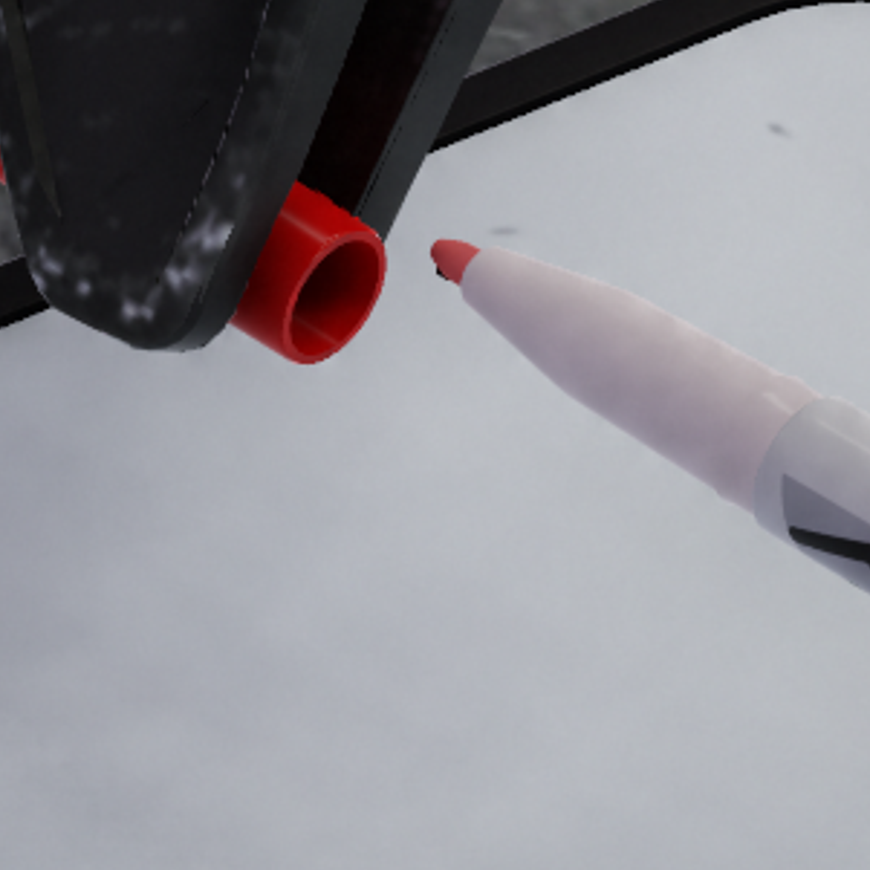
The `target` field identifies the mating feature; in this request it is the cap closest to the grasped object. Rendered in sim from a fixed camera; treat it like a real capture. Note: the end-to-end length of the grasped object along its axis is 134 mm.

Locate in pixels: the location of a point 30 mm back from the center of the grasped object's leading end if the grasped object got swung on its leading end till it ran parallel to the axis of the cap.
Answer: (769, 454)
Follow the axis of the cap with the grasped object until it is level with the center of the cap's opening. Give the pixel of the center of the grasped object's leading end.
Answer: (372, 208)
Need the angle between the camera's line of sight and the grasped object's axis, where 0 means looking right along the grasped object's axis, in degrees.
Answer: 58°
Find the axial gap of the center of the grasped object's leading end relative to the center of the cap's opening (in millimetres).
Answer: 5.7 mm
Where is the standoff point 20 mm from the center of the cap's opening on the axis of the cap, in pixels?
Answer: (551, 434)
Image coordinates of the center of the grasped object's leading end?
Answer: (434, 247)
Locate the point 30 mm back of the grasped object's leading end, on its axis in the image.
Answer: (770, 445)
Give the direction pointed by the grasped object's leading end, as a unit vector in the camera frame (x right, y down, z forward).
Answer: [-0.71, -0.44, 0.55]
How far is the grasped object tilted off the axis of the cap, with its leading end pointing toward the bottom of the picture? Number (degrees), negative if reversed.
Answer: 1
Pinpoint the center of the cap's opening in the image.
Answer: (334, 297)
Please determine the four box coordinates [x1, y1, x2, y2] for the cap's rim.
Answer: [289, 240, 379, 355]
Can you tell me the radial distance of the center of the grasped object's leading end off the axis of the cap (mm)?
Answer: 6.8 mm
